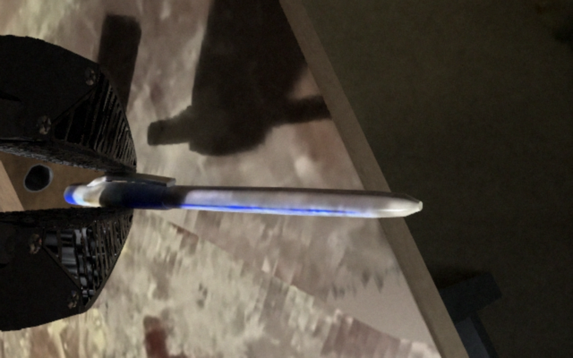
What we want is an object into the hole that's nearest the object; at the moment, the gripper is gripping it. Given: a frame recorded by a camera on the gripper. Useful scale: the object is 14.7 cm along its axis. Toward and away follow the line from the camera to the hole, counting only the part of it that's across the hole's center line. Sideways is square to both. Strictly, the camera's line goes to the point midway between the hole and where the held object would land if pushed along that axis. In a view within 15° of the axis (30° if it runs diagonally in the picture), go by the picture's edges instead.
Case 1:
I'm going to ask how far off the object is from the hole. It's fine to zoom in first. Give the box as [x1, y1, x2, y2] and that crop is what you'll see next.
[0, 110, 150, 260]
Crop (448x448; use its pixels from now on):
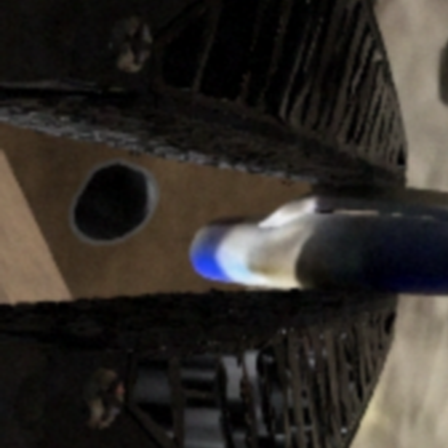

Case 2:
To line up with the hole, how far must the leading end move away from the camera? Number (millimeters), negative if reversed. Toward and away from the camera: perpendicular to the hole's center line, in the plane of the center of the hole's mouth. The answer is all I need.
-3

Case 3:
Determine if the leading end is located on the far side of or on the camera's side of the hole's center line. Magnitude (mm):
far side, 3 mm

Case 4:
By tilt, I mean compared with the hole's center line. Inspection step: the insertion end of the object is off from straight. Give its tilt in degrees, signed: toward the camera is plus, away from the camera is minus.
-10.5°

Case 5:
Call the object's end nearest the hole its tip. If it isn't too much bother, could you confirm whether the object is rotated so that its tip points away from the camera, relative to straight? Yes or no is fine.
Yes
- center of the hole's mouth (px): (114, 204)
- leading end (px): (214, 247)
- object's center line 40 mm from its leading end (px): (401, 255)
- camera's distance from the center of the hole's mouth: 24.5 cm
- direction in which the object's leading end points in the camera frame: [-0.79, -0.01, 0.61]
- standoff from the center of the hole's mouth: 19 mm
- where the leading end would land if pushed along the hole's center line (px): (133, 207)
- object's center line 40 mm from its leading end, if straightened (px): (412, 345)
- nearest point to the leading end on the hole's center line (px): (195, 245)
